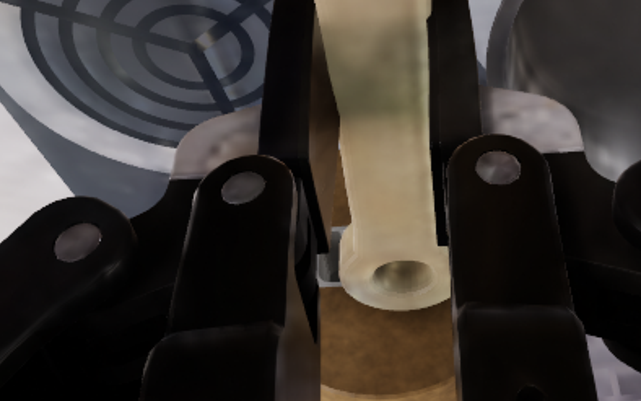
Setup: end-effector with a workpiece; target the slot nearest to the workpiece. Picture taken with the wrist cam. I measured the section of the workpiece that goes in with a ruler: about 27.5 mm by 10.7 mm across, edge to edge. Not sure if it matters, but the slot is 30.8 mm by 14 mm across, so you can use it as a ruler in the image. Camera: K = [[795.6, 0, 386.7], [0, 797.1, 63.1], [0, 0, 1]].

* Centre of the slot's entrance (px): [383, 252]
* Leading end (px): [405, 293]
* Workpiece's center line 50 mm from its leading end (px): [391, 146]
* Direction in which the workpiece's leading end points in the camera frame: [0.07, 0.74, 0.67]

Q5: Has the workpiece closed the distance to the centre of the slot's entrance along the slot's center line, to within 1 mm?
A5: Yes
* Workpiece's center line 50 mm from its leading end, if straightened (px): [390, 159]
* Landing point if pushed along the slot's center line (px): [406, 295]

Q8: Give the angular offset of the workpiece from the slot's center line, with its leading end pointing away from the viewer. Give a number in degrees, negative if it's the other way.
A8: -3

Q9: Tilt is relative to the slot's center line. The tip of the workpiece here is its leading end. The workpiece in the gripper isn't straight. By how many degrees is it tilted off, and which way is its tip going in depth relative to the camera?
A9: 3°, tip toward the camera

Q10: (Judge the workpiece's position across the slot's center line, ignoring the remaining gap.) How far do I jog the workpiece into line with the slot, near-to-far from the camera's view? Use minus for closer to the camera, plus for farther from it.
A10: +12 mm

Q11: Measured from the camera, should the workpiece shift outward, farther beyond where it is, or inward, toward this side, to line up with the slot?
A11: Outward

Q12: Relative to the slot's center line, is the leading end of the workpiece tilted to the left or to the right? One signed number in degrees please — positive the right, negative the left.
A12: -1

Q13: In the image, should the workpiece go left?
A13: Yes

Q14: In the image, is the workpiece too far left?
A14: No
